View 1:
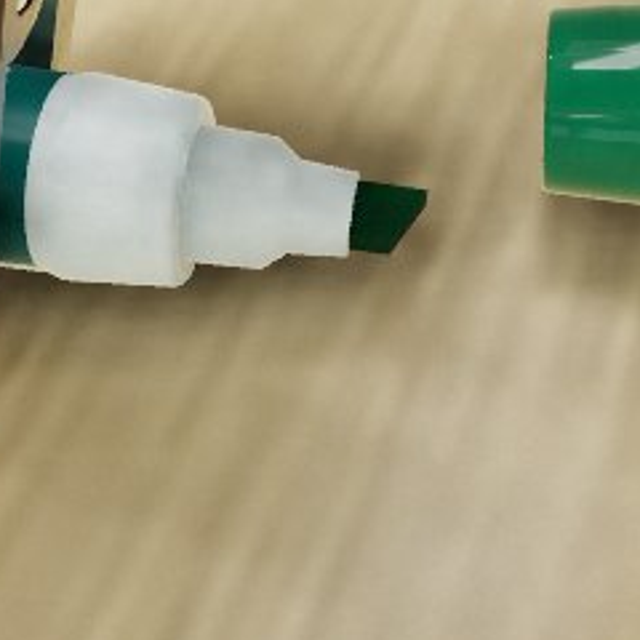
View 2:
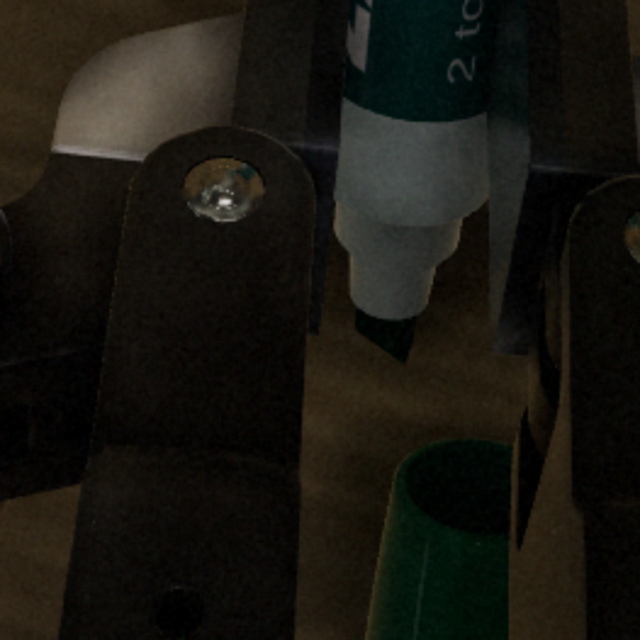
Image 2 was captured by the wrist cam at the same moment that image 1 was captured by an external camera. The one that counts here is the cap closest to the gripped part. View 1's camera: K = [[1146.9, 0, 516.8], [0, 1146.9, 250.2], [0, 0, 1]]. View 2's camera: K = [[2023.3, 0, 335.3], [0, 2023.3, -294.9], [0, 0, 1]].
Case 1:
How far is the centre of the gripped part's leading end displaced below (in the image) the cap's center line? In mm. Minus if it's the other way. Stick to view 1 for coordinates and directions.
10.0
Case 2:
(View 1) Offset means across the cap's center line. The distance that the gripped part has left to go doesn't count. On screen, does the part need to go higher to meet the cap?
Yes
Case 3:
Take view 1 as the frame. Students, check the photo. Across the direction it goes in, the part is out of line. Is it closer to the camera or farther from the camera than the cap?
Closer
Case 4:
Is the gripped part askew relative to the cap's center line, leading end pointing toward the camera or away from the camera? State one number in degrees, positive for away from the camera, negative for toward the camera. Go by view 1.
6
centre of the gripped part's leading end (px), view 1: (425,214)
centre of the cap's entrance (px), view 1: (545,100)
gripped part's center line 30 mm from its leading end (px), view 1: (65,162)
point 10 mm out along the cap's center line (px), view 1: (428,96)
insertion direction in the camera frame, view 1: [1.00, 0.04, -0.02]
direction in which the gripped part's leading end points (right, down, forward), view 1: [0.99, 0.14, 0.09]
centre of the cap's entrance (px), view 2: (479,486)
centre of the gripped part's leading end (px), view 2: (393,349)
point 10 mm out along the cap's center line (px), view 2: (489,388)
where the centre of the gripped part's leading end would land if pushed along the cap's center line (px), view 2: (385,443)
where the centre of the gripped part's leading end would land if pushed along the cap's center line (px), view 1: (540,218)
